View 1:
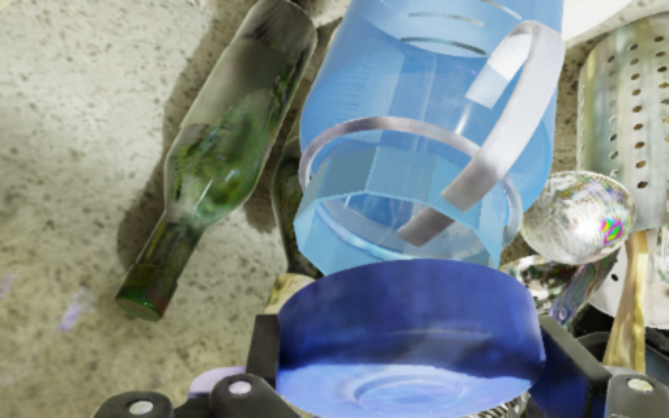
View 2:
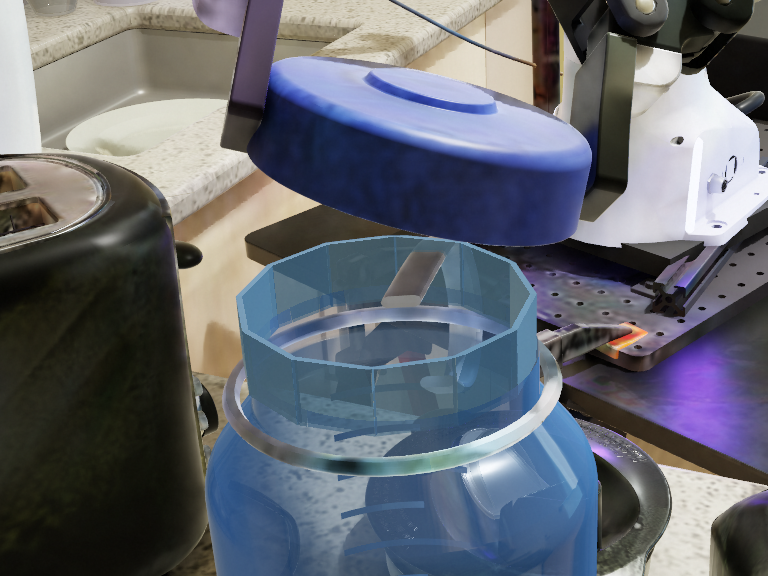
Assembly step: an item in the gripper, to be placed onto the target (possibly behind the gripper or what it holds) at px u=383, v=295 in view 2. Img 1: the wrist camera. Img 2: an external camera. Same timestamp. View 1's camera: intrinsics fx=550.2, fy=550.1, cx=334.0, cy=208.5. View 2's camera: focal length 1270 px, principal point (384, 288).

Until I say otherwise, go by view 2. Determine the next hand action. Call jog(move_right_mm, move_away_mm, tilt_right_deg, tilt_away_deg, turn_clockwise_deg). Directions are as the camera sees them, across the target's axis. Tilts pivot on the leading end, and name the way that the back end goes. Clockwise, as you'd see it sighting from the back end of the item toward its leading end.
jog(-7.5, -5.9, -16, -4, 0)
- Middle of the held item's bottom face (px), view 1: (404, 319)
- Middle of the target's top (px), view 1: (391, 256)
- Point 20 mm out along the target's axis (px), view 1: (377, 311)
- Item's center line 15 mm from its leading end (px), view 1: (409, 370)
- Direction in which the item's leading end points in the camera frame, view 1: [-0.02, -0.80, 0.60]
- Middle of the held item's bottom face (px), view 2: (412, 188)
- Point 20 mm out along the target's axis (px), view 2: (379, 212)
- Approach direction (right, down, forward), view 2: [0.05, 0.90, 0.44]
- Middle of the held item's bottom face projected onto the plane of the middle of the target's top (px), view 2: (416, 282)
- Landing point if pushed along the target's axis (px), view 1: (417, 253)
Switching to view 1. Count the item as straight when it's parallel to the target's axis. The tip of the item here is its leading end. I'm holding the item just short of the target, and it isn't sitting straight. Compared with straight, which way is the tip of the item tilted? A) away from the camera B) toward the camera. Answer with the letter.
A
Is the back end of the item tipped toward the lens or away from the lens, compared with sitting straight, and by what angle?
Toward the lens, 2.5°
